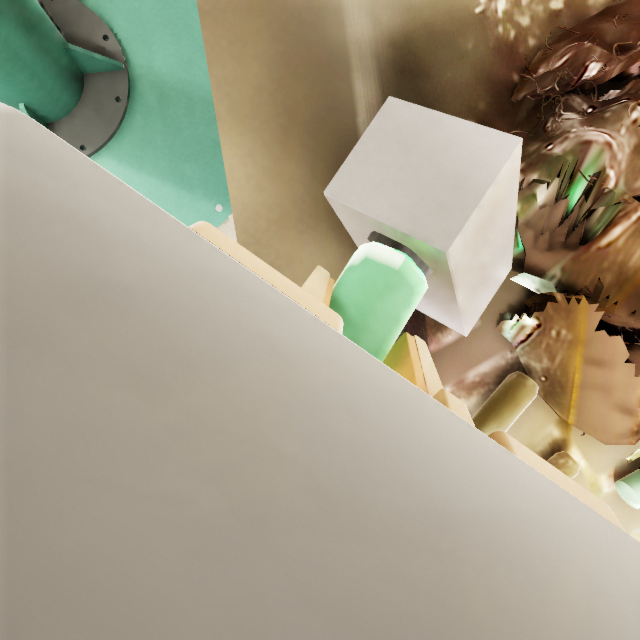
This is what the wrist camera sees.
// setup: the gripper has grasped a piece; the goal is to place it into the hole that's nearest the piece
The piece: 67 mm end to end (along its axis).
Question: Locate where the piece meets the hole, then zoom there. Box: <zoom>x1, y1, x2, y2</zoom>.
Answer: <zoom>290, 140, 530, 380</zoom>
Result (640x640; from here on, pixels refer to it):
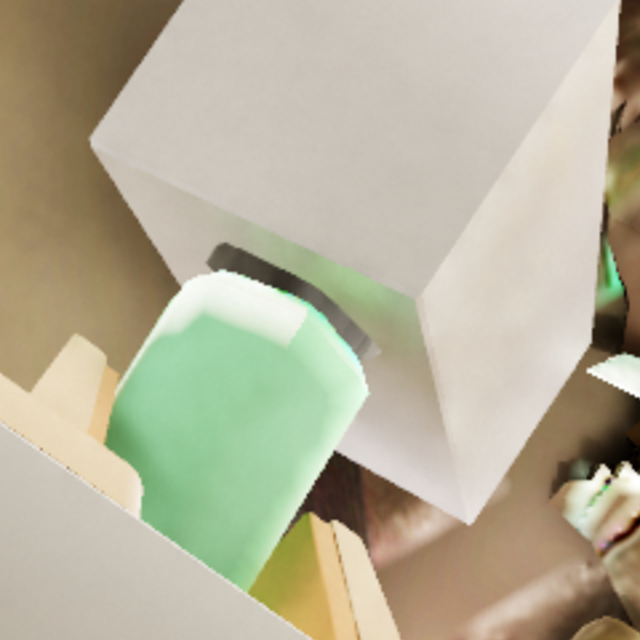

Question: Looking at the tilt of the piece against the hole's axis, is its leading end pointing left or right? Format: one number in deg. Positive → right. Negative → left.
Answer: -2

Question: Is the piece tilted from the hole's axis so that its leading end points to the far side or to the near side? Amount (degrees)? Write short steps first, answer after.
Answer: If it were straight, the piece would be seen about 76° from end-on
It's seen about 66° from end-on
Its tail end leans 76 - 66 = 10° to the near side, so its leading end points to the far side
Answer: far side, 10 degrees

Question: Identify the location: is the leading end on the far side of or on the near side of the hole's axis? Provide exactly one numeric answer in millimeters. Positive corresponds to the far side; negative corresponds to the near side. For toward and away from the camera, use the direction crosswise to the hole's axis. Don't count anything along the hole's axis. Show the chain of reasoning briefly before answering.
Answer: Leading end at (280, 325), hole at (289, 305)
Gap along the axis ≈ 6.2 mm
Pushed straight in, it lands at (311, 278)
Its miss has a component of 34.2 px to the near side
Scale that way ≈ 2.39 px/mm
Offset = 34.2 / 2.39 = 14.3 mm
Answer: -14.3
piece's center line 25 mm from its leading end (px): (162, 513)
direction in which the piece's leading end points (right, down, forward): [0.53, -0.82, 0.23]
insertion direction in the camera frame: [0.56, -0.83, 0.04]
